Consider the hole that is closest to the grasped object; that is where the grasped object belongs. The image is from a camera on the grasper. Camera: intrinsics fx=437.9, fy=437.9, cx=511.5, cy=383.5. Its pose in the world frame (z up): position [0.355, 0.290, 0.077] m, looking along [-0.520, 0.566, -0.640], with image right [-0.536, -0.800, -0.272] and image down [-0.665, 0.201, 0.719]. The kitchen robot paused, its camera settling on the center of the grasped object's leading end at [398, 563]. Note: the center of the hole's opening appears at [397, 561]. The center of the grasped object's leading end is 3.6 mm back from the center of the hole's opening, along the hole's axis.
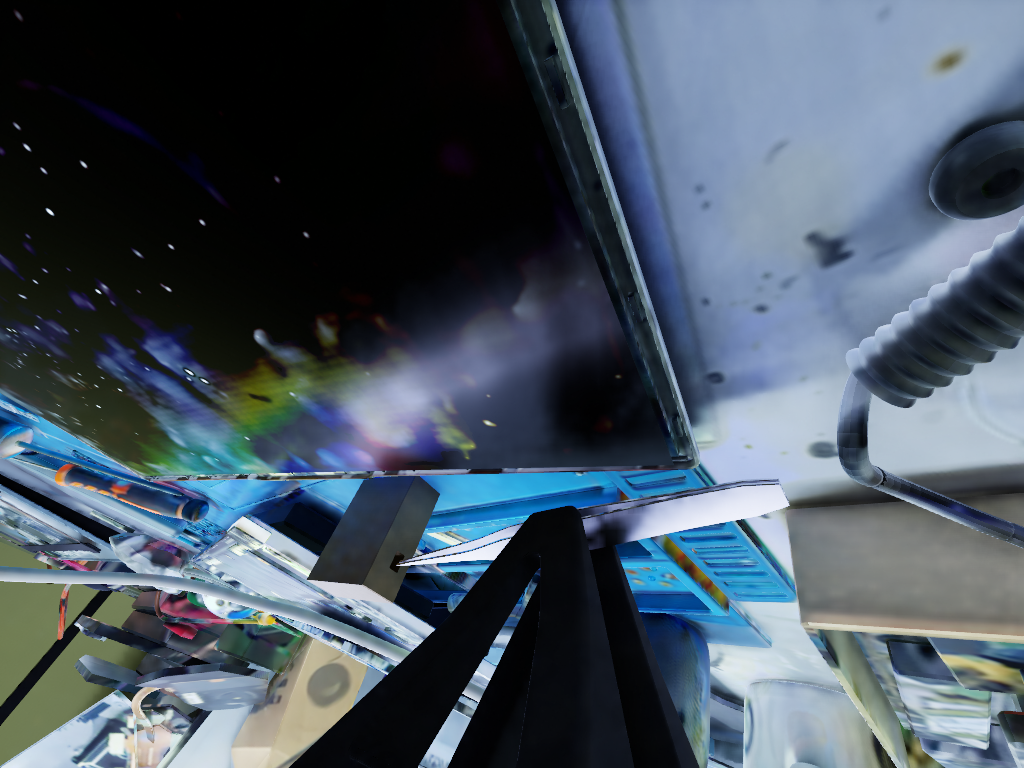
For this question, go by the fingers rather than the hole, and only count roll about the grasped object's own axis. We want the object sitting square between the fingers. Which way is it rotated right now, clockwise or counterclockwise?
Right now it's rotated clockwise, by 15.2°.
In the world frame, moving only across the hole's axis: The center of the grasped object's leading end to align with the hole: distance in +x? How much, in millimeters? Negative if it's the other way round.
-1.8
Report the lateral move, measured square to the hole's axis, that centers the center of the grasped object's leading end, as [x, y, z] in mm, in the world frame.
[-1.8, 0.0, -1.3]
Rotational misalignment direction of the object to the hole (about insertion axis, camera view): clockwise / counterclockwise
clockwise
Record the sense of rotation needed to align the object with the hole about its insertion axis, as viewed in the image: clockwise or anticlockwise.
anticlockwise
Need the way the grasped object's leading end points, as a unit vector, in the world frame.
[-0.10, 0.99, 0.11]
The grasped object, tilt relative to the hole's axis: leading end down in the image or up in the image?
Down
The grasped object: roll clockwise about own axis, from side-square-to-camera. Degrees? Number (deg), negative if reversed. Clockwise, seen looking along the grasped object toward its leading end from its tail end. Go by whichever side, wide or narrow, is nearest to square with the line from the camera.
-35.8
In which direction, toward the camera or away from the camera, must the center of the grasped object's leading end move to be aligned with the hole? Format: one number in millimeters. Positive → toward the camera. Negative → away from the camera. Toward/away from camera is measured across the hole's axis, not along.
-2.2
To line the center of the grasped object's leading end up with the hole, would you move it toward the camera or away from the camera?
Away
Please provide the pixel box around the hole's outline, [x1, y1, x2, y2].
[389, 550, 404, 573]
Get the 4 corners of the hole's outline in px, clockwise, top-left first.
[397, 550], [404, 555], [397, 573], [389, 567]
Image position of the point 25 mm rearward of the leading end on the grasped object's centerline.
[448, 554]
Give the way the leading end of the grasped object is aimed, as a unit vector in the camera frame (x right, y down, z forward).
[-0.77, 0.34, 0.54]
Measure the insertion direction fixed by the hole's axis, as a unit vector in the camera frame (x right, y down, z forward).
[-0.80, 0.20, 0.57]
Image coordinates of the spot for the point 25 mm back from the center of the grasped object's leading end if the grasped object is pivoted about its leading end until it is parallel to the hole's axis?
[450, 565]
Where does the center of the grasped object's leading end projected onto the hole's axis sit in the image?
[403, 562]
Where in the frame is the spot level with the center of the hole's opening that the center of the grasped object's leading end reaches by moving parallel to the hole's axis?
[392, 563]
